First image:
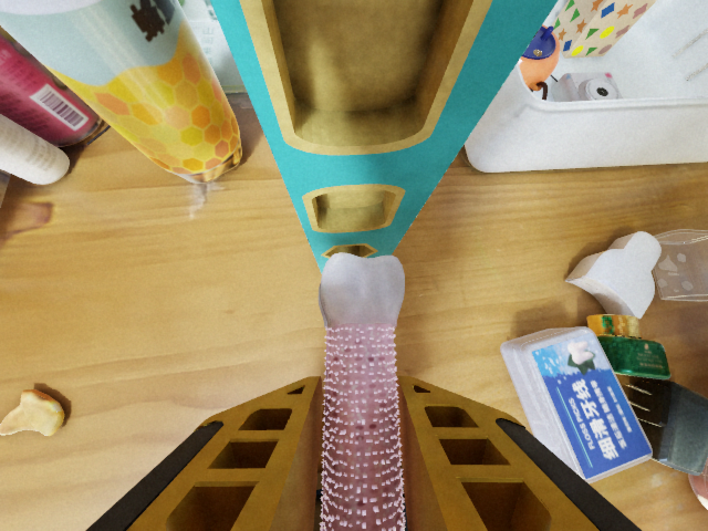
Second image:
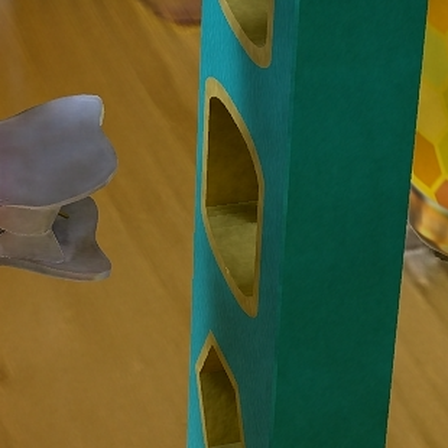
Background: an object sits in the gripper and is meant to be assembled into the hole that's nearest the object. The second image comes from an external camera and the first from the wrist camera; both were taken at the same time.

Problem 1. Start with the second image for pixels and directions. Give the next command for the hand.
Tilt the object's tail end 3° down in the image and 3° toward the camera, pivoting on its leading end. Roll it 8° counterclockwise, as seen from its tail end. Shift the object 5.3 mm down in the image and 2.8 mm away from the camera. Then guide it straight in.
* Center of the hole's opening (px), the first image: x=353, y=213
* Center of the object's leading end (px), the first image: x=357, y=265
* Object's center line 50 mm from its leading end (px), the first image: x=359, y=410
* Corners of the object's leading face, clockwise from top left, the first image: x=332, y=250, x=400, y=254, x=375, y=275, x=325, y=273
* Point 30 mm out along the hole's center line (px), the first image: x=359, y=280
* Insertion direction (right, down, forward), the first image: [-0.09, -0.96, 0.25]
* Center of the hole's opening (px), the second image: x=231, y=196
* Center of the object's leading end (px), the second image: x=107, y=186
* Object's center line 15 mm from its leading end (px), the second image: x=30, y=192
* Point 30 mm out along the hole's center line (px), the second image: x=84, y=216
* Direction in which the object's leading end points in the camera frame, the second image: [0.96, -0.08, 0.26]
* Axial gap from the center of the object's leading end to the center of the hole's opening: 25.2 mm
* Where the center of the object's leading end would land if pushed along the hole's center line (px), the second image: x=231, y=169
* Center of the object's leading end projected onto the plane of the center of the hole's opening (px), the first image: x=351, y=206
